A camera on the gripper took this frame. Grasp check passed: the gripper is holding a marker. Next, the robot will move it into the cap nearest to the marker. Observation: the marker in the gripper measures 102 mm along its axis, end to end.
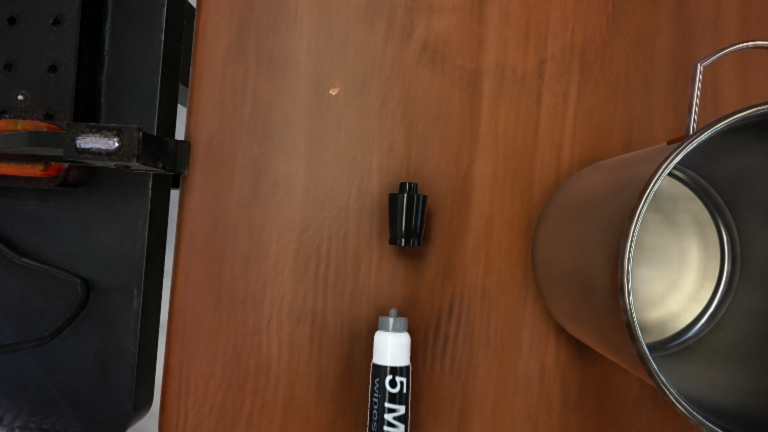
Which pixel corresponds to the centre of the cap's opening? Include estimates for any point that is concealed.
(404, 245)
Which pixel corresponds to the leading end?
(393, 308)
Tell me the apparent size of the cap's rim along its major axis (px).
30 px
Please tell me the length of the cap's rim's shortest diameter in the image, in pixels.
2 px
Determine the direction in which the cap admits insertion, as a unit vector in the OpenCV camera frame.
[0.06, -1.00, 0.01]
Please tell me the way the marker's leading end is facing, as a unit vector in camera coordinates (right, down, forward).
[0.05, -0.97, 0.24]
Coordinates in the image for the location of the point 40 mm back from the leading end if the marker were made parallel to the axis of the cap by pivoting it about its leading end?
(388, 396)
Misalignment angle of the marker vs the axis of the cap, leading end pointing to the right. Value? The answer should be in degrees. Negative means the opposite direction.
-1
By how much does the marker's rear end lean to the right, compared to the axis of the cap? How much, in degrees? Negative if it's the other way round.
1
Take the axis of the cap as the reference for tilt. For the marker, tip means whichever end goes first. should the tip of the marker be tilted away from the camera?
no
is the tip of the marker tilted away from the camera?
yes
